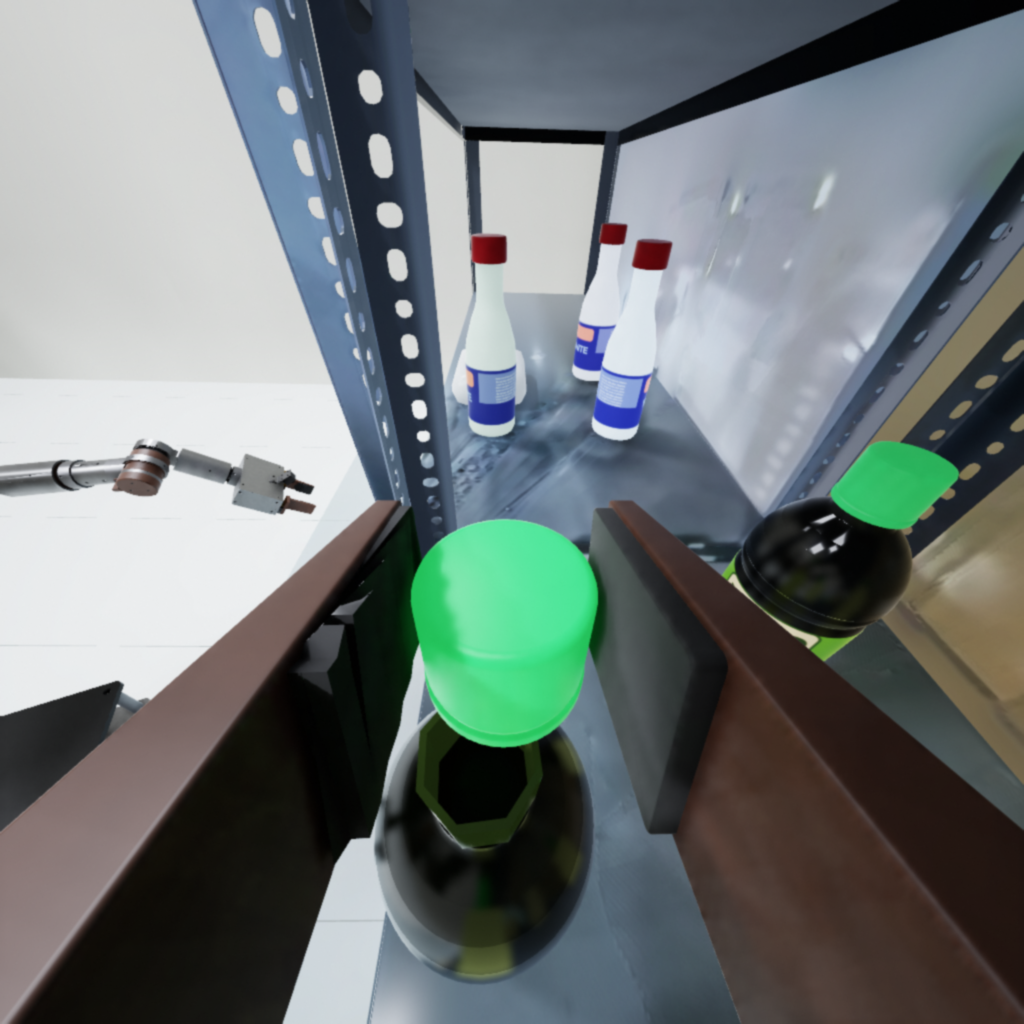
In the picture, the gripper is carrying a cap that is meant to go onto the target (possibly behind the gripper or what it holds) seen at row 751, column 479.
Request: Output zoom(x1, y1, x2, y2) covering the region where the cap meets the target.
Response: zoom(360, 460, 790, 890)
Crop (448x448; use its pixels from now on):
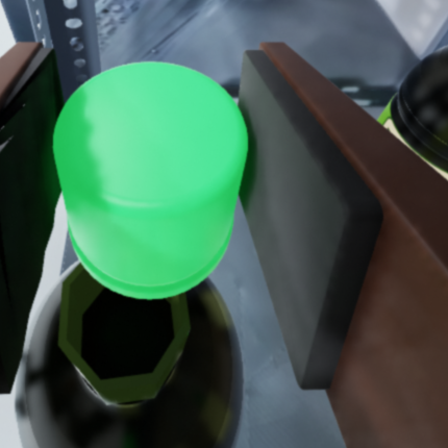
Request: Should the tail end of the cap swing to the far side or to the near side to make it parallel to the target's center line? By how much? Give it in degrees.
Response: Near side, 3°
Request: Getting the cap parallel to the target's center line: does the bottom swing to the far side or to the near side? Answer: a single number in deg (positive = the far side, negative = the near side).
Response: 3
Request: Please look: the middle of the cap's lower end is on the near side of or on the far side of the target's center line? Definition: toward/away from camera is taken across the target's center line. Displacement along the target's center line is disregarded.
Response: Far side
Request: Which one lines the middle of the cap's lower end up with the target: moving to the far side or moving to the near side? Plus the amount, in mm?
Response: Near side, 12 mm
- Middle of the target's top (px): (124, 303)
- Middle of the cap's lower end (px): (150, 208)
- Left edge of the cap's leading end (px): (69, 214)
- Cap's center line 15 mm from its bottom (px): (150, 161)
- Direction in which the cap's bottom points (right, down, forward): [-0.01, 0.78, 0.63]
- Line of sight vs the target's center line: 14°
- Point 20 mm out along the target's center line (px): (119, 264)
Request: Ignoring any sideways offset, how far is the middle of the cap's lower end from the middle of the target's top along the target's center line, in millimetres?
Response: Unclear when looking along the axis: roughly 8 to 19 mm. A side view would help.
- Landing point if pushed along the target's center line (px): (150, 233)
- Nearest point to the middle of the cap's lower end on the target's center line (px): (121, 283)
